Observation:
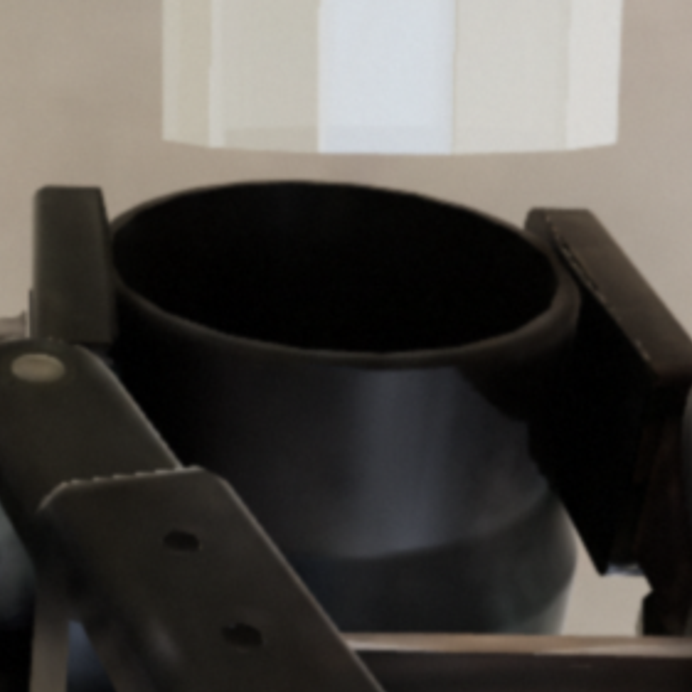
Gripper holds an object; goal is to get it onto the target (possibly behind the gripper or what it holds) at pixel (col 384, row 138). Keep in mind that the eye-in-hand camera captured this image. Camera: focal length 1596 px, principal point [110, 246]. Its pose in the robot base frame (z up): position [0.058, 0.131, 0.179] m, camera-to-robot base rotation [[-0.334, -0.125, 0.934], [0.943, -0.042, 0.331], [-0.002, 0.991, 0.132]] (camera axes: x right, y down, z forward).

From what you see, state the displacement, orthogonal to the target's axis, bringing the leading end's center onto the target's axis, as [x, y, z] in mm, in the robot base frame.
[-5.0, 2.8, 0.0]

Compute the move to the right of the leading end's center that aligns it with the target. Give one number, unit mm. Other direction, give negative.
4.8

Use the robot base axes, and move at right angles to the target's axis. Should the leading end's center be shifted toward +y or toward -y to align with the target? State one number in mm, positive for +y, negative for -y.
2.8

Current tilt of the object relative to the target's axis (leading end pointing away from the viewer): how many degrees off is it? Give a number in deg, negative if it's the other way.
-14

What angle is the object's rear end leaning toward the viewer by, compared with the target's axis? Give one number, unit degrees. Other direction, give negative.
-14

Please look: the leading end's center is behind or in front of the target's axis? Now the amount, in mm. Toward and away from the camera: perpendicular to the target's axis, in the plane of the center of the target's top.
Hard to tell from this view: somewhere between 9.0 mm in front and 6.0 mm behind. I'd look again from closer, or from another side.

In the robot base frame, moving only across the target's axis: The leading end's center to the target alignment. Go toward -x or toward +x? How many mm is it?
-x, 5.0 mm

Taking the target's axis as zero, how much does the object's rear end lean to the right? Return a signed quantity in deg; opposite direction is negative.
-3

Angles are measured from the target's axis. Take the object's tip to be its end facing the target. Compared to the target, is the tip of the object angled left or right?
Right.

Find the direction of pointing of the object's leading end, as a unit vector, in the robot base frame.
[-0.24, -0.06, -0.97]

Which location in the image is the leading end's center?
[330, 256]

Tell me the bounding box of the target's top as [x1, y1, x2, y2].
[164, 126, 613, 155]

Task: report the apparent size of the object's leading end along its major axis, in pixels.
495 px

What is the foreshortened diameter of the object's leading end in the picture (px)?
183 px

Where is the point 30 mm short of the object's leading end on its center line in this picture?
[309, 523]

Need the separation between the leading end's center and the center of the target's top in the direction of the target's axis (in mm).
11.6 mm

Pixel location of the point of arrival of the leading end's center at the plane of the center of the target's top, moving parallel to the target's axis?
[332, 135]

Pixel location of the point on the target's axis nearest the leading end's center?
[381, 261]

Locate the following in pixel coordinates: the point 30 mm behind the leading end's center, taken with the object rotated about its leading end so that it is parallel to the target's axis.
[324, 555]

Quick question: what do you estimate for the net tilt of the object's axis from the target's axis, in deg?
14 degrees
